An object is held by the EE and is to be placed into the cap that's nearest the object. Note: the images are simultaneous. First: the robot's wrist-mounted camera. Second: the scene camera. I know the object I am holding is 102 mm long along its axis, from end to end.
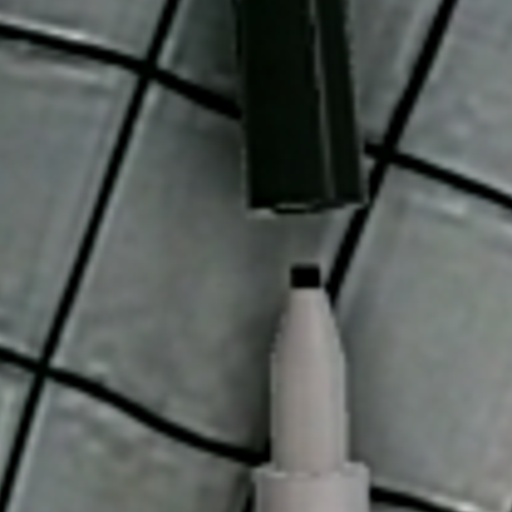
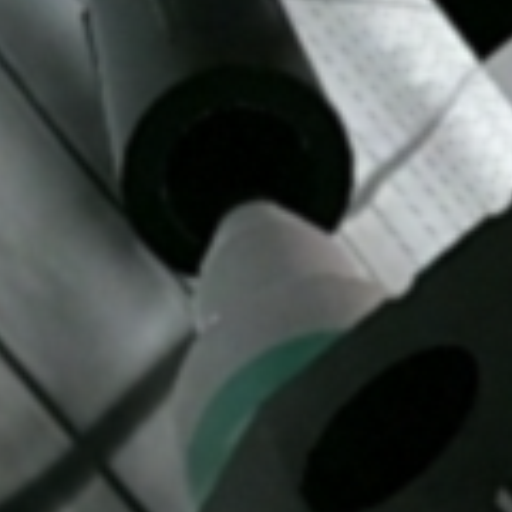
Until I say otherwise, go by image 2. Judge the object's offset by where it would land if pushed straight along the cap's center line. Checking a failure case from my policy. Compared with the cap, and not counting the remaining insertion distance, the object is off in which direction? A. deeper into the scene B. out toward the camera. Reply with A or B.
B
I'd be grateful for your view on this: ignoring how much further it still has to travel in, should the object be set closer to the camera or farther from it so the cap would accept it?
farther
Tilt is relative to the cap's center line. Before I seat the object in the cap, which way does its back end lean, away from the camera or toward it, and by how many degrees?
Toward the camera, by 3 degrees.
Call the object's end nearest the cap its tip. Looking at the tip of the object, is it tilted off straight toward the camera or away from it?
Away
